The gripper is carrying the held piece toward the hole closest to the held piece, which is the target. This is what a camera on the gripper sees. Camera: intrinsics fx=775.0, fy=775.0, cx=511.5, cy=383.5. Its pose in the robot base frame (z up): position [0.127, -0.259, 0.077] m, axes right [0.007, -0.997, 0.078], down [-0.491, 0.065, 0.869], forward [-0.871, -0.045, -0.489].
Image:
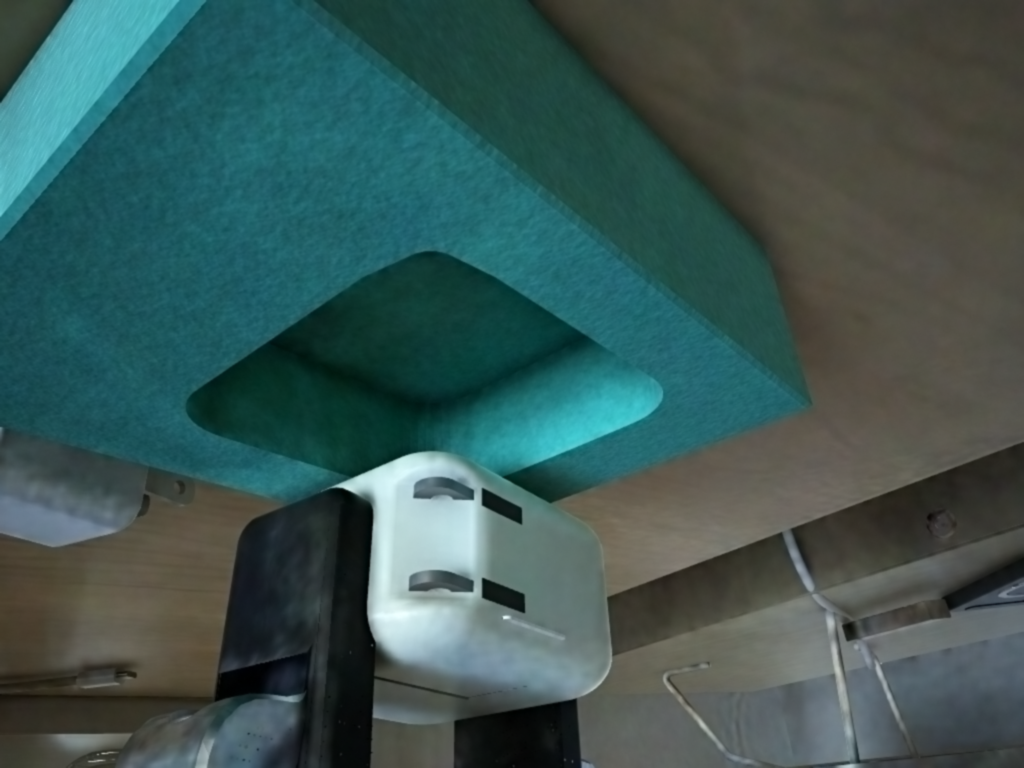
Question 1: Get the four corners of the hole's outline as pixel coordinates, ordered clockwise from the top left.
(157, 416), (426, 233), (689, 400), (437, 503)

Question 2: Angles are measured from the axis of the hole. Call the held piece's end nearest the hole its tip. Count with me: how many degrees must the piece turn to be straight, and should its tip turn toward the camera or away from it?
4 degrees, toward the camera.

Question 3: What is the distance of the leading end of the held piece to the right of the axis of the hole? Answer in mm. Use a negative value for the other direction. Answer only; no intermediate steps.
-0.8

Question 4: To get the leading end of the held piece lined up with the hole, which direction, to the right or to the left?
Right

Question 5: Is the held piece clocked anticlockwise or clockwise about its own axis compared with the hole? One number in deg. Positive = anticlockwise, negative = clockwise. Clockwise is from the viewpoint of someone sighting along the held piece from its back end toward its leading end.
-3

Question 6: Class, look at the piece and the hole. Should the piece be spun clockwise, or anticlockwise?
anticlockwise

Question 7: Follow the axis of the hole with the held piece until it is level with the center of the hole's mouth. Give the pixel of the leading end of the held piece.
(431, 502)

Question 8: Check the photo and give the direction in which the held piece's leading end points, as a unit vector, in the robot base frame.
[-0.07, -0.06, -1.00]

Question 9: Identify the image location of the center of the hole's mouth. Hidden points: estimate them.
(433, 408)

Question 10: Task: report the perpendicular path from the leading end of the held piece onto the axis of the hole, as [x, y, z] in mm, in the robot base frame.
[33.8, -3.1, 0.0]

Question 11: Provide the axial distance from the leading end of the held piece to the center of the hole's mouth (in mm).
2.5 mm

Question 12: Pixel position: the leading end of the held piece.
(431, 516)

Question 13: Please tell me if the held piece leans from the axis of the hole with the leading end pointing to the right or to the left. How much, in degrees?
Right, 3°

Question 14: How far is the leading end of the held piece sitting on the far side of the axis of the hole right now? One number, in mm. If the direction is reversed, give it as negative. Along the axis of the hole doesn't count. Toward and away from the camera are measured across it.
+33.9

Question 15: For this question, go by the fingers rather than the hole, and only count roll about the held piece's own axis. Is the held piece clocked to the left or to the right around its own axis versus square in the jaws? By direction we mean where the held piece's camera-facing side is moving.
Left

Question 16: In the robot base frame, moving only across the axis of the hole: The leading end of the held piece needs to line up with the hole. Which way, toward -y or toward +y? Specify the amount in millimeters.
-y, 3.1 mm

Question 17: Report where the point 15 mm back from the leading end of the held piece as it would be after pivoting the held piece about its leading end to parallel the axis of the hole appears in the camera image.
(434, 606)

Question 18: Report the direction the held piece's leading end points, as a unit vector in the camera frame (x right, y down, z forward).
[-0.02, -0.84, 0.55]

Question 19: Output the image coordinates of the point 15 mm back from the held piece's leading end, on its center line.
(428, 605)

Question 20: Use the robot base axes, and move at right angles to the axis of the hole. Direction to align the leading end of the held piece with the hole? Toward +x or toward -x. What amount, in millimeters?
+x, 33.8 mm
